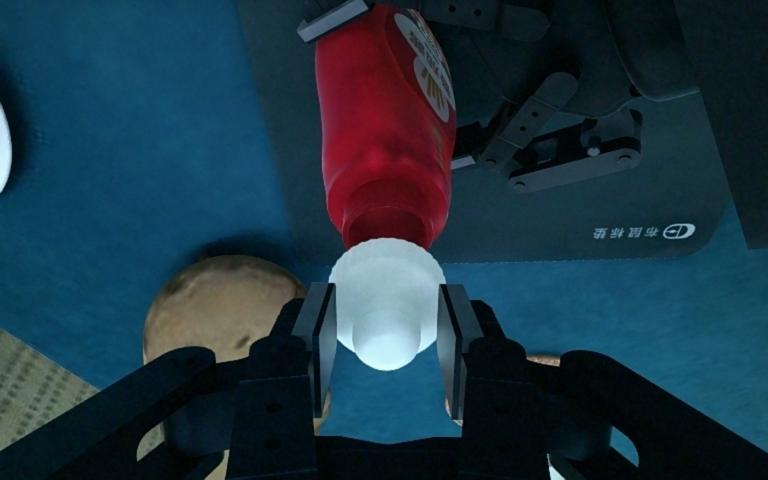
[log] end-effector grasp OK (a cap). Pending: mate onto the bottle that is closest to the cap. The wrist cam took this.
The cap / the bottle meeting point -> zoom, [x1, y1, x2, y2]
[270, 170, 570, 470]
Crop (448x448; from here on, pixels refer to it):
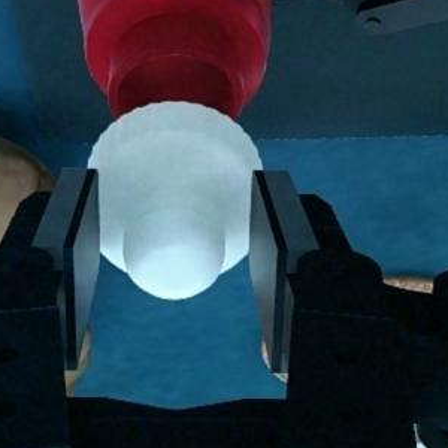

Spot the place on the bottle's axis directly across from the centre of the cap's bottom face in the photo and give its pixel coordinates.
(175, 141)

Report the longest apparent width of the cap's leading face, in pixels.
176 px

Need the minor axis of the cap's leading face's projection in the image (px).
150 px

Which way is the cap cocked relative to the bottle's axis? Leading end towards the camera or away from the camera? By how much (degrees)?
away, 18°

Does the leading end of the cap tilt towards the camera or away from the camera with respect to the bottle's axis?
away

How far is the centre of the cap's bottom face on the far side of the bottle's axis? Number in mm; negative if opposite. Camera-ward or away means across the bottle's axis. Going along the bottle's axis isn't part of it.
12.3

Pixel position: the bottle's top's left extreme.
(106, 99)

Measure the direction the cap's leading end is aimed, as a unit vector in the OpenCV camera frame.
[0.01, -0.44, 0.90]

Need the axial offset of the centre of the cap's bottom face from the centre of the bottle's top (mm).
12.2 mm

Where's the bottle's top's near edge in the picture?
(176, 47)

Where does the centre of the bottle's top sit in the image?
(175, 100)

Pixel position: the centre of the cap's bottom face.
(174, 179)

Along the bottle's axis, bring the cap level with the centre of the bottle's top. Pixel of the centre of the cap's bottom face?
(175, 139)

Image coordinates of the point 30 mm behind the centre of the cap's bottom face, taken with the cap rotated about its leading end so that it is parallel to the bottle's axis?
(173, 298)
